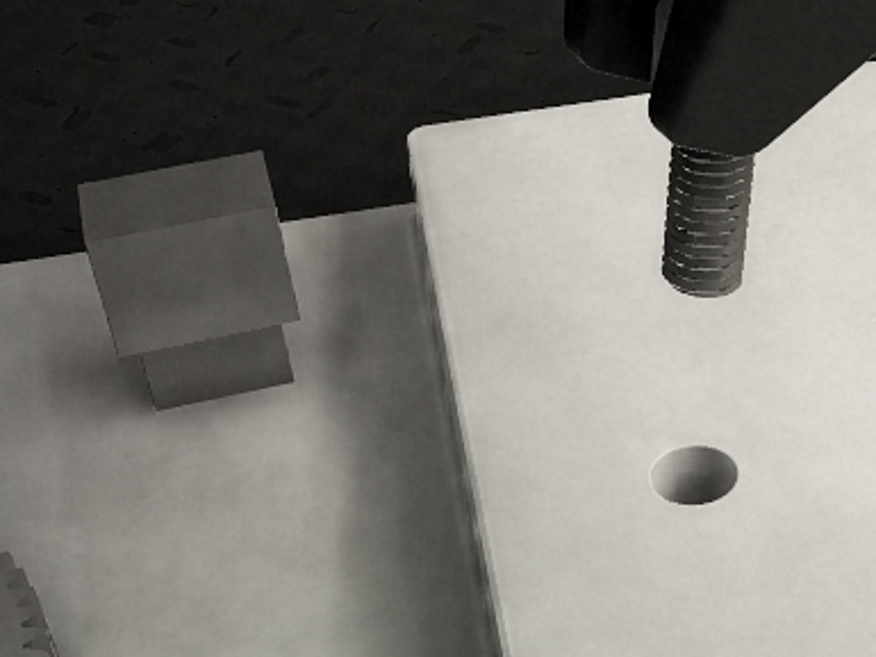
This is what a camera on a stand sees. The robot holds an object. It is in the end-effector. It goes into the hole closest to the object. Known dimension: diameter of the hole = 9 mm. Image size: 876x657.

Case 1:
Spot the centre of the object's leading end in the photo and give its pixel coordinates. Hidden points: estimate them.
[701, 277]

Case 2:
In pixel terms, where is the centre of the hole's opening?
[693, 474]

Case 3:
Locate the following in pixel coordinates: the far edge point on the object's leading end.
[699, 255]

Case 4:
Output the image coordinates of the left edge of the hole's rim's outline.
[650, 476]

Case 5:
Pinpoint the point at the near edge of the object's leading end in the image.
[703, 299]

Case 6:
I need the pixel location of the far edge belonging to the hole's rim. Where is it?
[692, 445]

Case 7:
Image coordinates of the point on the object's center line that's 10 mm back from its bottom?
[709, 187]

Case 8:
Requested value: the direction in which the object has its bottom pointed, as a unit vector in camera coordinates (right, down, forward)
[-0.09, 0.80, 0.59]

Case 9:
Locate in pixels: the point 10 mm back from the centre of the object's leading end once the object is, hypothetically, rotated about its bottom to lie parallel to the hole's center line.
[696, 192]

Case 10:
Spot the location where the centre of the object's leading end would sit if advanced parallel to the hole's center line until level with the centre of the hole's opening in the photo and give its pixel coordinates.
[711, 465]

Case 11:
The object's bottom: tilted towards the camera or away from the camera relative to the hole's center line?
Towards

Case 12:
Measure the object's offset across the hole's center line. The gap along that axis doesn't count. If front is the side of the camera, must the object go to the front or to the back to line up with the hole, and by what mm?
To the front, 1.2 mm.

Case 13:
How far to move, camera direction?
1.2 mm toward the camera.

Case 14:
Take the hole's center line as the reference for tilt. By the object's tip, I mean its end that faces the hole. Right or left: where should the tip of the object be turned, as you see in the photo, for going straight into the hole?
right

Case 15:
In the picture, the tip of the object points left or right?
left

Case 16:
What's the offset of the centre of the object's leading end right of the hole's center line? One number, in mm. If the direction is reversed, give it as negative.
2.0

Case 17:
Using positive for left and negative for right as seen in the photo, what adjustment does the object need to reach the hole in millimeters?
+2.0 mm
